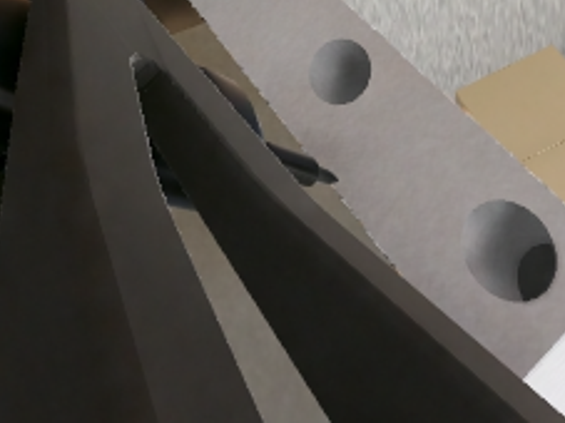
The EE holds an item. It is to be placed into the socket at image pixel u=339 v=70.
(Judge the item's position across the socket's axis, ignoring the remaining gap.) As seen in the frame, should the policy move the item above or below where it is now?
Above
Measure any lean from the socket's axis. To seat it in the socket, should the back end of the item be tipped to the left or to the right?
right
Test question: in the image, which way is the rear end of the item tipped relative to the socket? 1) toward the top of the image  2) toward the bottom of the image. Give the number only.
2
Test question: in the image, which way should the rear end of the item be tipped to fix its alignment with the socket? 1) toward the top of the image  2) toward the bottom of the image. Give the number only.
1
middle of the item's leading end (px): [336, 179]
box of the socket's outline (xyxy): [308, 38, 371, 105]
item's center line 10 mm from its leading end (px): [306, 170]
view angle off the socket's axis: 32°
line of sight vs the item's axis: 30°
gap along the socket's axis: 3.9 mm
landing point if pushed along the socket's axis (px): [345, 185]
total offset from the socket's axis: 21.5 mm
